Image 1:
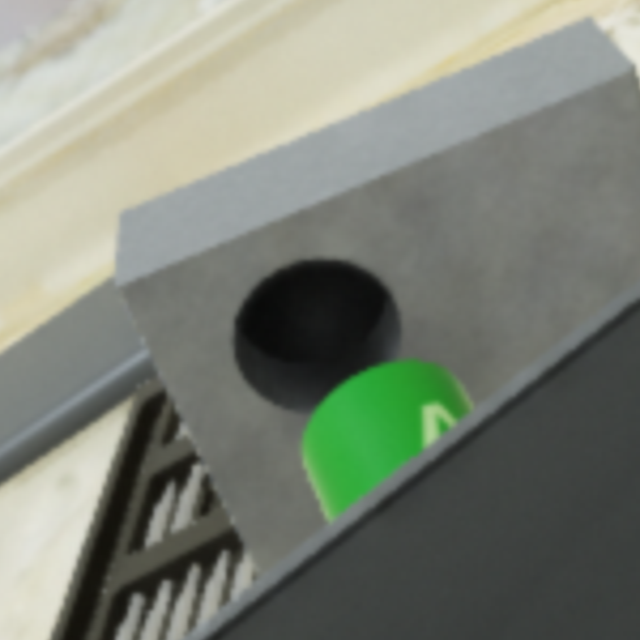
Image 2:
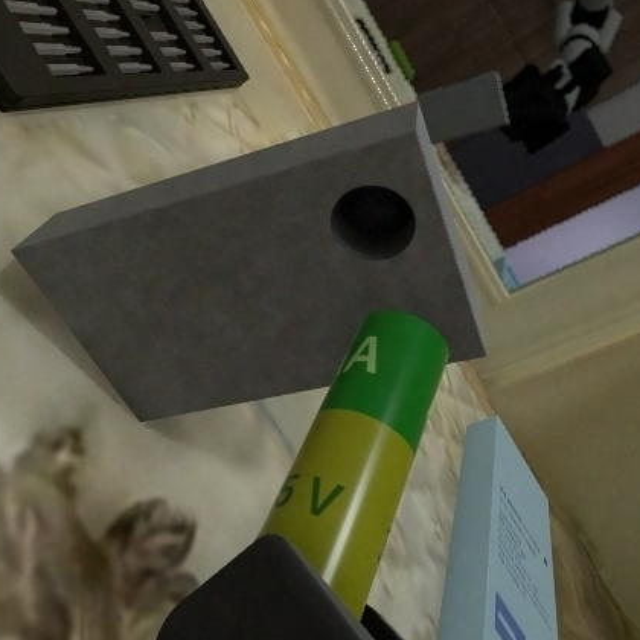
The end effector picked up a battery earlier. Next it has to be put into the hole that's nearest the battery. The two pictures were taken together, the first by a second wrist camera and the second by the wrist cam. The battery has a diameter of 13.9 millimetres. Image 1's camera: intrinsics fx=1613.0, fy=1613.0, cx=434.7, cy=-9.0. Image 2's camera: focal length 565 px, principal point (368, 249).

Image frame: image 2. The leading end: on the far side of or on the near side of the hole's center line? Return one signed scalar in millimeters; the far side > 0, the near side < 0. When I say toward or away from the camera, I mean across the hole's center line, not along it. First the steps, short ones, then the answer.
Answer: Image 2: leading end at (406, 335), hole at (372, 224)
Image 1: leading end at (378, 415), hole at (318, 336)
Let g be the gap along the axis, d the offset away from image 2's camera, and s the offset to the right in image 2
s ≈ 8.0 mm
In image 2 it looks 15.6 mm out along the axis: 0.49 g + 0.87 d - 0.07 s = 15.6
In image 1 it looks 3.6 mm across the axis (right is positive): 0.98 d + 0.21 s = 3.6
Solving: g = 29.5 mm, d = 2.0 mm
Answer: 2.0
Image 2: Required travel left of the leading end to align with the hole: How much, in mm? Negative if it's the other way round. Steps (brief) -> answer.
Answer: Leading end at (406, 335), hole at (372, 224)
Gap along the axis ≈ 29.8 mm
Pushed straight in, it lands at (412, 237)
Its miss has a component of 40.8 px right
Scale that way ≈ 5.09 px/mm
Offset = 40.8 / 5.09 = 8.0 mm
Answer: 8.0
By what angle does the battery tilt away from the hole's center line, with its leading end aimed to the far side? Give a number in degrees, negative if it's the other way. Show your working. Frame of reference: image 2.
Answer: If it were straight, the battery would be seen about 40° from end-on
It's seen about 54° from end-on
Its tail end leans 54 - 40 = 14° to the far side, so its leading end points to the near side
Answer: -14
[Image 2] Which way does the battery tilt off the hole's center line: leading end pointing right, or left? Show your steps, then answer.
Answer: Leading end at (406, 335)
30 mm back along its center line: (327, 528)
If it were straight, that would be at (396, 515)
The difference has a component of 66.7 px left
At about 8.92 px/mm, that's 66.7 / 8.92 = 7.5 mm
Its tail end leans asin(7.5 / 30) = 14° that way, so its leading end points right
Answer: right
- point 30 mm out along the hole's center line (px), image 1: (351, 505)
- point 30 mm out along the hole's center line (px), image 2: (355, 319)
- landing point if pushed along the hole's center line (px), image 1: (340, 261)
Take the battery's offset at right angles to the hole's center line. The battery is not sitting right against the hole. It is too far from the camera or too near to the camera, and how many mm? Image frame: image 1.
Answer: Too near to the camera, by 7.4 mm.
